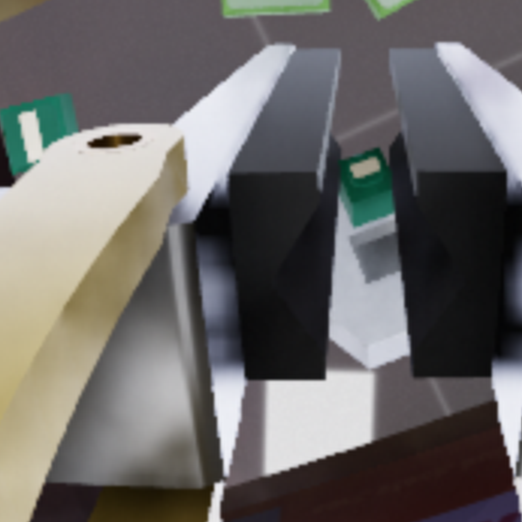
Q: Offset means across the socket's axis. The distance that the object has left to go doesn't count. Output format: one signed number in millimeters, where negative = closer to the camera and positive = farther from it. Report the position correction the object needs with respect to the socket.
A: 1.5
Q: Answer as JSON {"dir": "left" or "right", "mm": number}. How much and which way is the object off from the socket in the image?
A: {"dir": "left", "mm": 2.5}
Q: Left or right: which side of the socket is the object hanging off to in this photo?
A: left
